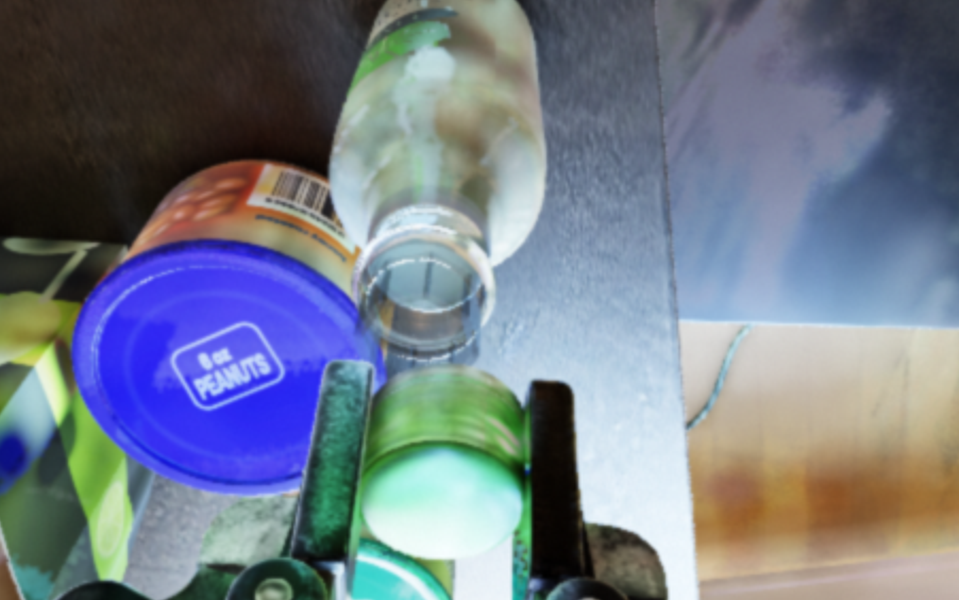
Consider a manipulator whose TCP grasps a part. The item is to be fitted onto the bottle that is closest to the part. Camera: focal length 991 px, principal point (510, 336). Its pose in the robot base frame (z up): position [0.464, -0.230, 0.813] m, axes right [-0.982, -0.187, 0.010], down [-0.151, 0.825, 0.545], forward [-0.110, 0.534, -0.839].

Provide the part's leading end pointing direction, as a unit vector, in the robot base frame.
[0.01, -0.07, -1.00]
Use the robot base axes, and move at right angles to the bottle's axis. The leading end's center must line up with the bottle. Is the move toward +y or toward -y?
-y
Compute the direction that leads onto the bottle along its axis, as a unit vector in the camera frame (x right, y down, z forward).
[-0.01, -0.54, 0.84]
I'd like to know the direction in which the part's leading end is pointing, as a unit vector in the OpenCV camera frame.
[-0.01, -0.60, 0.80]
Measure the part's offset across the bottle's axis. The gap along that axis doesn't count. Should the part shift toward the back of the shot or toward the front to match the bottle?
Toward the front
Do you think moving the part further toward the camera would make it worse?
No
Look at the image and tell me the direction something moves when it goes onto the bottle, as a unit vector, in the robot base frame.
[0.00, 0.00, -1.00]
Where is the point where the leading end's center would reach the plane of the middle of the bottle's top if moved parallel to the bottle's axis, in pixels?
(448, 393)
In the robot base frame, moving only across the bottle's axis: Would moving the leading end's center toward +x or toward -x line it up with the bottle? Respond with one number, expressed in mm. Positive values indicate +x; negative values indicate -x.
6
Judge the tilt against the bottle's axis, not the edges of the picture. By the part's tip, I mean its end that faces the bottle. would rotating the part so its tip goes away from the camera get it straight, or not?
yes
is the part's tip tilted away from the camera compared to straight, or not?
no
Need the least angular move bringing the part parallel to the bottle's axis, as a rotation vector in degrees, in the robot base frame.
[4, 1, 0]
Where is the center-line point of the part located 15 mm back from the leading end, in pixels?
(441, 491)
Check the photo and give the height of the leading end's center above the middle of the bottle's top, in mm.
8 mm
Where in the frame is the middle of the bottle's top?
(417, 346)
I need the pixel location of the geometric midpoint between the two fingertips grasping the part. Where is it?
(447, 410)
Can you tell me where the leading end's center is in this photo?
(446, 423)
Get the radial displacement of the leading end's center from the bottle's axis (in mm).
11 mm
